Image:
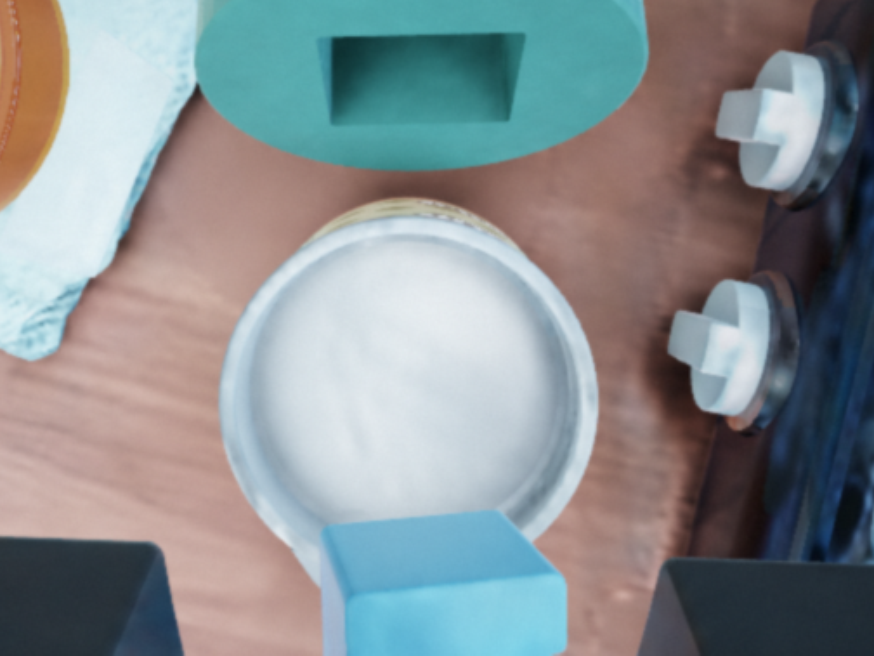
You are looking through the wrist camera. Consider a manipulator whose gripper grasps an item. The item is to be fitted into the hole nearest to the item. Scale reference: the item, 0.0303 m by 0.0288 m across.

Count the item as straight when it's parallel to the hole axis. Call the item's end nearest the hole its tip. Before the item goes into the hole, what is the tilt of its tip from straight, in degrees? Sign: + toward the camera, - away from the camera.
+23°
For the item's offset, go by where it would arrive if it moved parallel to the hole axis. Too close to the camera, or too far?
Too far.
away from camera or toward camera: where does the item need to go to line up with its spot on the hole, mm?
toward camera, 9.7 mm
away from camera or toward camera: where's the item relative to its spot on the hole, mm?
away from camera, 9.7 mm
